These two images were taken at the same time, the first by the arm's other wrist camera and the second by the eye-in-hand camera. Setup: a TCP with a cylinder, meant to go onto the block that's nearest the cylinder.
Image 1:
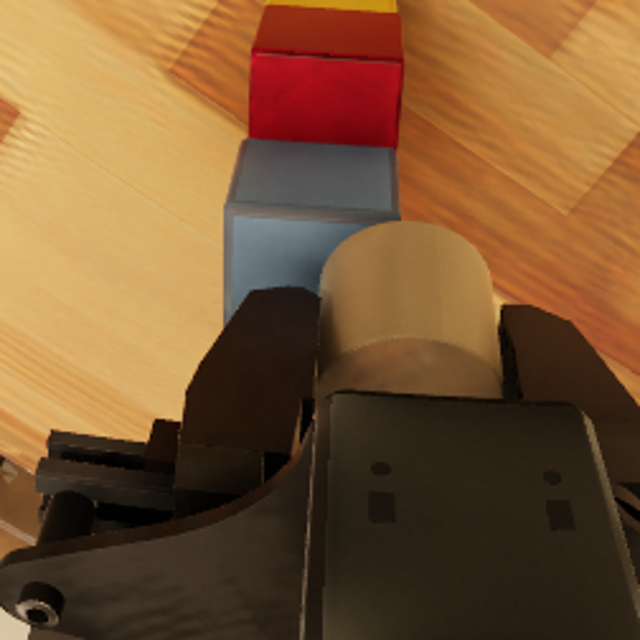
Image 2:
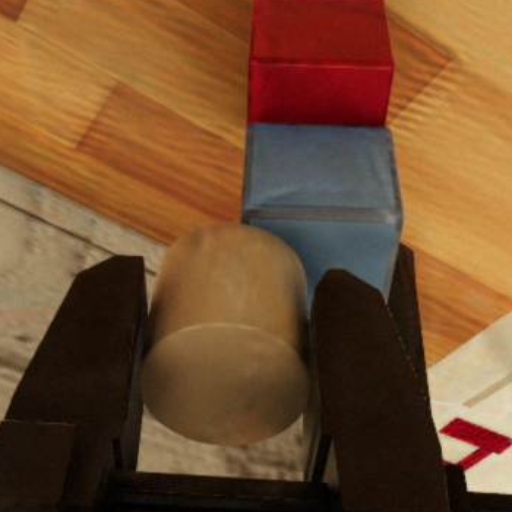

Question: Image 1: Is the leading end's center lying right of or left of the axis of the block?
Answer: right
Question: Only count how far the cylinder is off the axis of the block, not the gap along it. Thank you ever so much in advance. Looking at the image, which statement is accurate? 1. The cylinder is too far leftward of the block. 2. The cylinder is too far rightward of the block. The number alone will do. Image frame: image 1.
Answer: 2
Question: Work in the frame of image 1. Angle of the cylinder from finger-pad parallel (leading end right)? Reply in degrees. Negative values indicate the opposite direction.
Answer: 0
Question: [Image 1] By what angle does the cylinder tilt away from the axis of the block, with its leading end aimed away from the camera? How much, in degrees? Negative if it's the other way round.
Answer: -8
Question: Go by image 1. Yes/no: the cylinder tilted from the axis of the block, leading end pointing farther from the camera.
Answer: no
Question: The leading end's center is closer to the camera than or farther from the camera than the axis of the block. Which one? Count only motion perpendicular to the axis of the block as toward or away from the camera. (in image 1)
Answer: closer
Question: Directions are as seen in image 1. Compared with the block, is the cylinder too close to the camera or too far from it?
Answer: Too close
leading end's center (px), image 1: (405,287)
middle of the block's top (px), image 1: (308,285)
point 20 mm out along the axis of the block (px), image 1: (303,351)
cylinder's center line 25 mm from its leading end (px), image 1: (408,389)
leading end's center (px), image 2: (231,283)
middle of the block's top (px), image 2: (316,269)
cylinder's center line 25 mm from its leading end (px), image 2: (224,374)
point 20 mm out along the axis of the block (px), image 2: (319,349)
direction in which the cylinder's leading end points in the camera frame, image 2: [0.05, -0.60, 0.80]
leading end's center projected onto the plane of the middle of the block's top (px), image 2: (231,274)
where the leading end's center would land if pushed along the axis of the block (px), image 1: (405,280)
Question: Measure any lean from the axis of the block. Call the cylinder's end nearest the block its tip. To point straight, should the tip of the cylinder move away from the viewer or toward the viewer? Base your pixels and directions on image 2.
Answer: toward
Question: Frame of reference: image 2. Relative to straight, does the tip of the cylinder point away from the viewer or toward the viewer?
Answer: away
